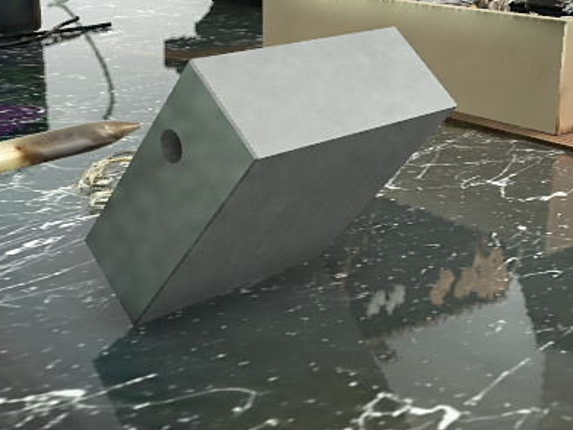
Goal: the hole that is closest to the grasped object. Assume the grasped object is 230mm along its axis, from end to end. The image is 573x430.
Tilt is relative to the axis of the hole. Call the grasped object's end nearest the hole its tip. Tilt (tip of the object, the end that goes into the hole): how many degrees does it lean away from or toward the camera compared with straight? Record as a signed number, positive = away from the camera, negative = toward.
-12°
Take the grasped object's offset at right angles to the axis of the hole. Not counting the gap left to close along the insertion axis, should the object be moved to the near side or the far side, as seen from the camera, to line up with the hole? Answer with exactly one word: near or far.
near
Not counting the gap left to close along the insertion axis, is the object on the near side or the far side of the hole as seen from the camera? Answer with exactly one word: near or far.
far
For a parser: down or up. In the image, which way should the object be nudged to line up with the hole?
down
